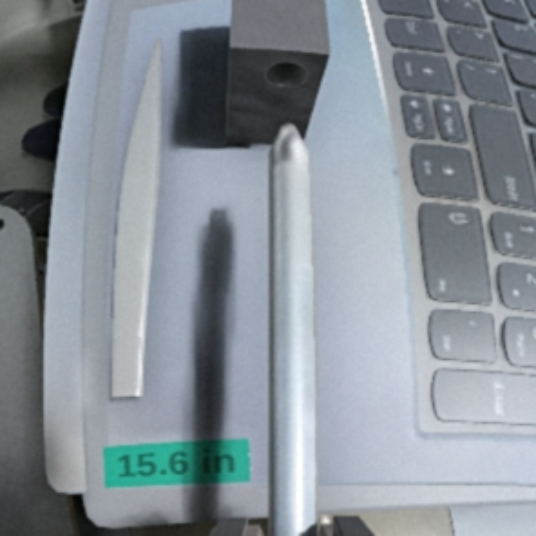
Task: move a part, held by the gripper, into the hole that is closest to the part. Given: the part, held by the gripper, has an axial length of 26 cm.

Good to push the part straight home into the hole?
No. Tilt the part's back end 5° away from the camera, pivoting on its leading end. Shift the part 5 mm away from the camera. Then push it straight in.
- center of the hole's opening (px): (286, 75)
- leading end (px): (288, 124)
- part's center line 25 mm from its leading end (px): (290, 221)
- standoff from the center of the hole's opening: 20 mm
